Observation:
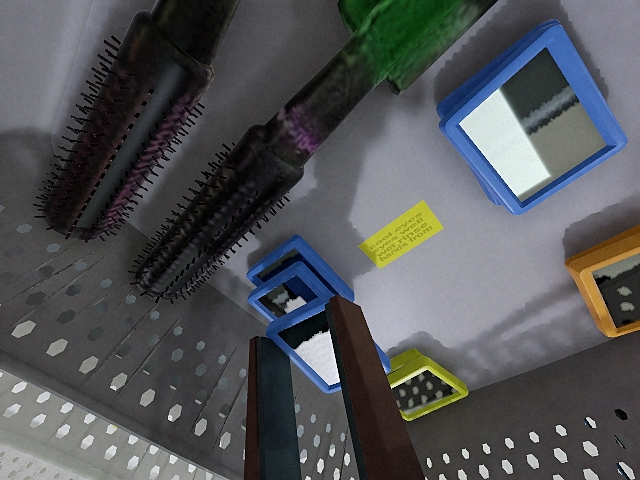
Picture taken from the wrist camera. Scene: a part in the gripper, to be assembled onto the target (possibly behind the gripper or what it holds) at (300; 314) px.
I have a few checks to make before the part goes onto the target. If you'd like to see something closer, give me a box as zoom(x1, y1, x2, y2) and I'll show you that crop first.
zoom(180, 160, 490, 470)
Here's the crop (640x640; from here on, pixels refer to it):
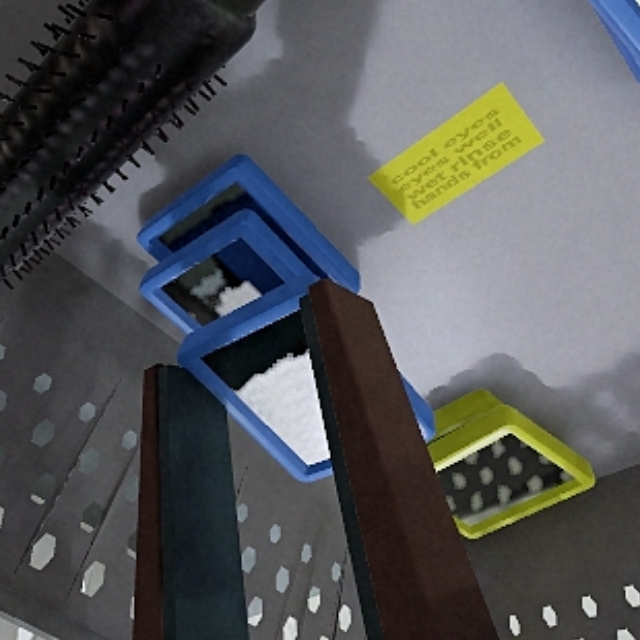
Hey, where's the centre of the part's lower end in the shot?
[308, 375]
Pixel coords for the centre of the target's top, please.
[249, 319]
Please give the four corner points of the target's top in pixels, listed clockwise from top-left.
[132, 288], [244, 219], [364, 349], [253, 399]
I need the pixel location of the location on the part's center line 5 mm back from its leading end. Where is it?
[305, 391]
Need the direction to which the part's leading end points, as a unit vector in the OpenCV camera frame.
[0.14, -0.45, 0.88]
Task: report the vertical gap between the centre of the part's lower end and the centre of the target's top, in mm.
16.7
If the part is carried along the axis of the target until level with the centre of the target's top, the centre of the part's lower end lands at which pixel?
[312, 325]
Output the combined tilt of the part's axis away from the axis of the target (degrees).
3
